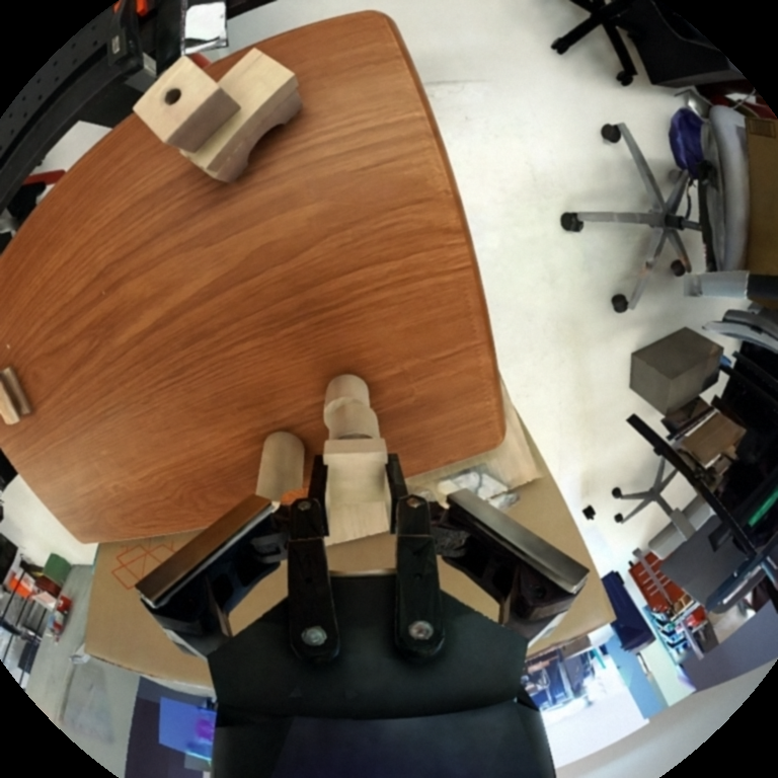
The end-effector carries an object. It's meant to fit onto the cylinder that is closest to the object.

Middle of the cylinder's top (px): (355, 454)
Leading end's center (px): (356, 463)
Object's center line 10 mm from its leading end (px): (356, 474)
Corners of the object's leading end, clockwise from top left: (324, 439), (384, 437), (385, 485), (329, 487)
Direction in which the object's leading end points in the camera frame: [-0.11, -0.31, 0.94]
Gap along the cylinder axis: 7.5 mm
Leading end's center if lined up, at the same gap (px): (355, 463)
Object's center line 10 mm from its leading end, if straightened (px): (356, 477)
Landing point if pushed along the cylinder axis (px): (355, 454)
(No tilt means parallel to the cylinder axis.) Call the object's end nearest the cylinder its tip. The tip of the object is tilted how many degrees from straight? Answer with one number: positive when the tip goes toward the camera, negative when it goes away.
-10°
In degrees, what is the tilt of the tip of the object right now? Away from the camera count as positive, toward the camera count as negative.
+10°
